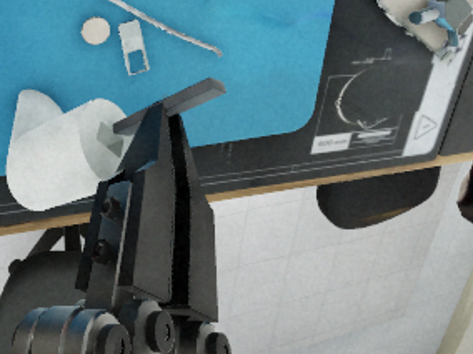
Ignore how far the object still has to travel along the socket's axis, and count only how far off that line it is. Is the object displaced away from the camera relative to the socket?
Yes
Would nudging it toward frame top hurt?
Yes
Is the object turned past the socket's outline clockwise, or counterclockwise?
counterclockwise
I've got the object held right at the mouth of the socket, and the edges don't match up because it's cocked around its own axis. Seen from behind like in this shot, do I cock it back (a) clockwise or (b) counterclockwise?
a
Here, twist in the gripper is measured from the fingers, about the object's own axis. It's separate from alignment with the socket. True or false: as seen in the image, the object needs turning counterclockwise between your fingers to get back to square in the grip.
False
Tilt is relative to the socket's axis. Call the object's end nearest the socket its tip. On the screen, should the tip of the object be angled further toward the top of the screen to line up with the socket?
Yes
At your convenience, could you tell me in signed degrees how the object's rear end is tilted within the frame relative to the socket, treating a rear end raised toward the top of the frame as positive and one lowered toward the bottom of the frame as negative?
+2°
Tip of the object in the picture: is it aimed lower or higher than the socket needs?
lower
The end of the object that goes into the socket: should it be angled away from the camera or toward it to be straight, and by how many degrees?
Toward the camera, 3°
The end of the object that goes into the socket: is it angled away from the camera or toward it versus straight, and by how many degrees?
Away from the camera, 3°
